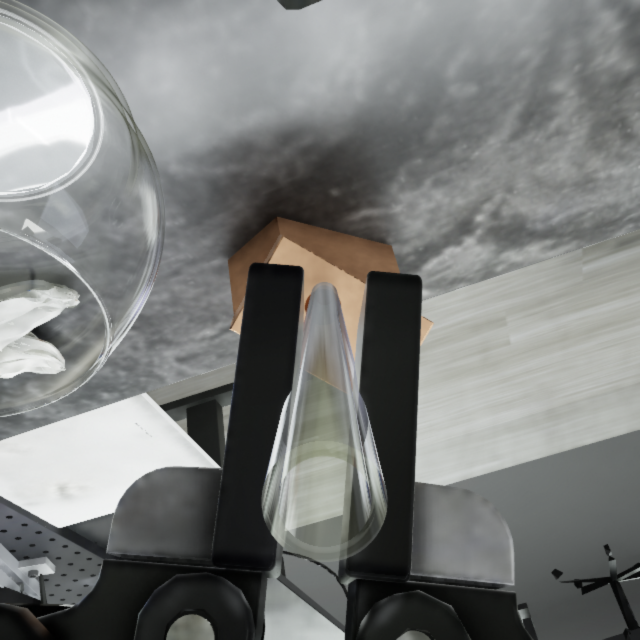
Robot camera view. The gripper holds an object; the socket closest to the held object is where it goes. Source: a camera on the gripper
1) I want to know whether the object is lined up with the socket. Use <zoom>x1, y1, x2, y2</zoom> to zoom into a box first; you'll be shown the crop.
<zoom>290, 220, 410, 340</zoom>
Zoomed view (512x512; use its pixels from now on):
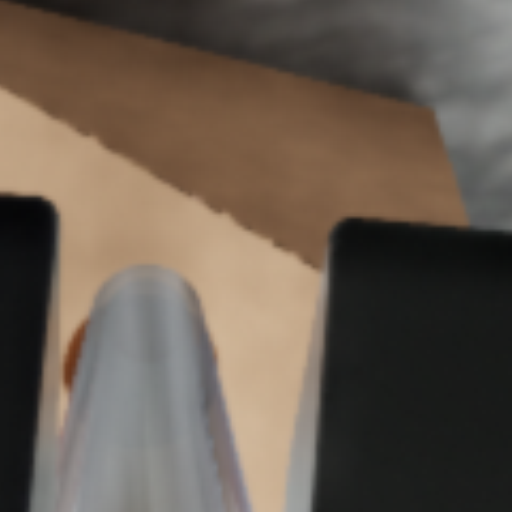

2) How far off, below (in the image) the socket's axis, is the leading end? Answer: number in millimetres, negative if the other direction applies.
-4.6

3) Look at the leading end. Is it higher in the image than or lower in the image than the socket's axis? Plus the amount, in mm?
4.6 mm higher

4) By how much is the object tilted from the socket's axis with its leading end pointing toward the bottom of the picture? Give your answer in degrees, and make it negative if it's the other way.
1.2

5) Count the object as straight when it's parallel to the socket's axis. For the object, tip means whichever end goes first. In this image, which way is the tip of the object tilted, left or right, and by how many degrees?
Right, 5.1 degrees

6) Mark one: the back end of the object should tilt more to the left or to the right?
right

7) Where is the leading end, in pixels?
(146, 320)

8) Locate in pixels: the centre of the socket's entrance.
(141, 372)

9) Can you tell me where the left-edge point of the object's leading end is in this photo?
(89, 321)

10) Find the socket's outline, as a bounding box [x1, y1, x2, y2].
[63, 294, 219, 449]

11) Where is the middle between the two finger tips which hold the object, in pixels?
(182, 352)

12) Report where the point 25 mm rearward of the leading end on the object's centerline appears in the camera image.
(146, 345)

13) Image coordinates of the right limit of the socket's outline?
(219, 371)

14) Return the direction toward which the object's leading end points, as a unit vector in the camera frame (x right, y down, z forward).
[0.01, -0.12, 0.99]

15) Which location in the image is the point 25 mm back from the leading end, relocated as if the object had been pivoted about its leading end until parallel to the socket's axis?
(174, 351)

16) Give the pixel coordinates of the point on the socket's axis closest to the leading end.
(142, 372)

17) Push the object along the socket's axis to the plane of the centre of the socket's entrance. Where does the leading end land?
(146, 320)
